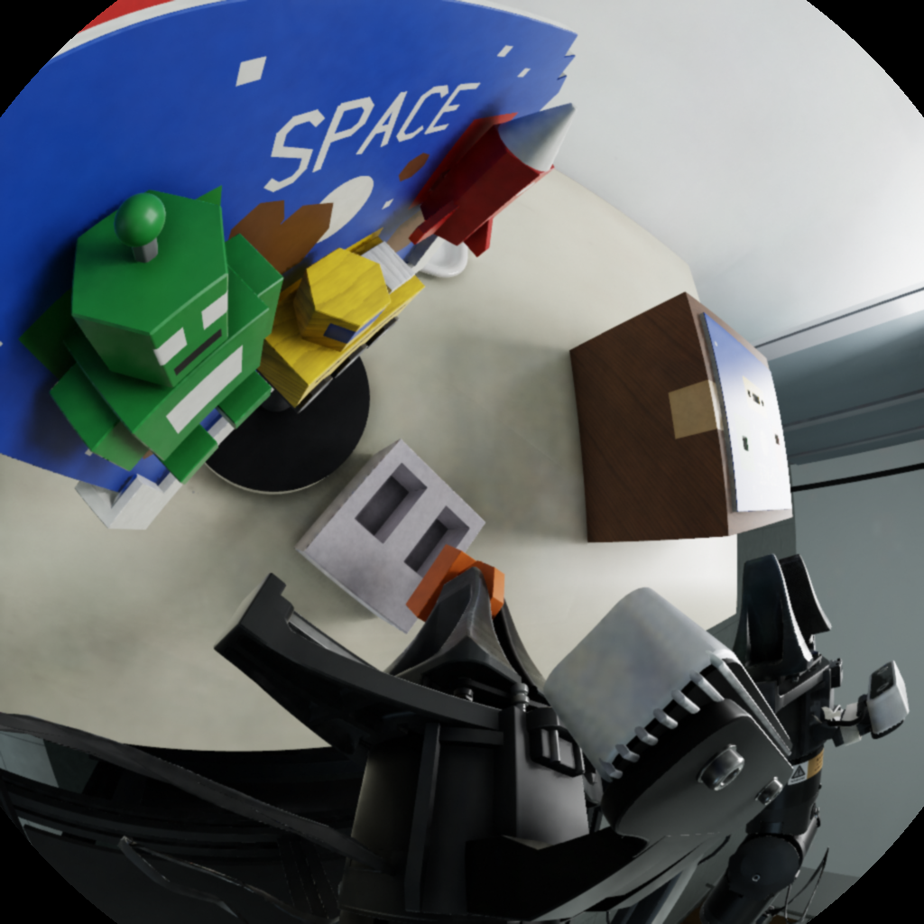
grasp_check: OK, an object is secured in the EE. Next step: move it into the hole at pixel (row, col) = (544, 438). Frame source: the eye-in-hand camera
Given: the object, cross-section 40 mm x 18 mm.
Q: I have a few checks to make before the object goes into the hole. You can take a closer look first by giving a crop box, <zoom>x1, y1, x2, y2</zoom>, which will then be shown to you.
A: <zoom>350, 470, 570, 690</zoom>
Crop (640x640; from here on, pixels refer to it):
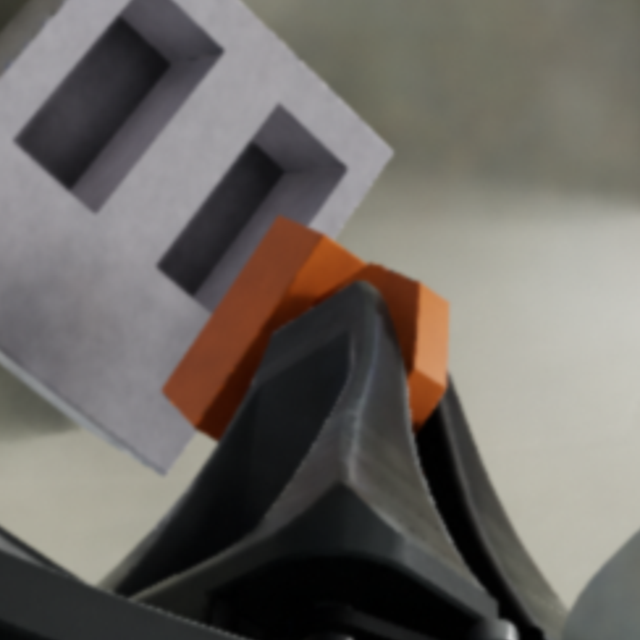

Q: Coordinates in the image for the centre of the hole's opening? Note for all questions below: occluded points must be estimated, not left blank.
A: [256, 216]

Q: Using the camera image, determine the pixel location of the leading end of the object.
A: [256, 326]

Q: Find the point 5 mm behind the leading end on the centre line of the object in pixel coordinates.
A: [265, 333]

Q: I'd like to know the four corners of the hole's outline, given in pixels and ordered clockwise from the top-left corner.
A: [278, 102], [348, 168], [233, 331], [155, 266]

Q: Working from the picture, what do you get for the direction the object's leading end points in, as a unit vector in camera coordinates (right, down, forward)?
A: [-0.40, 0.03, 0.92]

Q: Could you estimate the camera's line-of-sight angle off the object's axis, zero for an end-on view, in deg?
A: 25.1

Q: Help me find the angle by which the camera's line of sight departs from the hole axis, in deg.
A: 26.3

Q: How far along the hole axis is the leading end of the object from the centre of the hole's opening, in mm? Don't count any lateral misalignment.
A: 21 mm

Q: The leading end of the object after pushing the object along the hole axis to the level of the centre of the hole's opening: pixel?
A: [209, 315]

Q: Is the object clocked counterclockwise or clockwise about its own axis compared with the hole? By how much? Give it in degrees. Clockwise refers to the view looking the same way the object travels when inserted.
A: 6.7° counterclockwise

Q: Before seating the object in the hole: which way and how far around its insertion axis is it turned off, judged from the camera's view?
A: counterclockwise 6.7°

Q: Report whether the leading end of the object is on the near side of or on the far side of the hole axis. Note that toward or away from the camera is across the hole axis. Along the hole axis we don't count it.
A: Near side
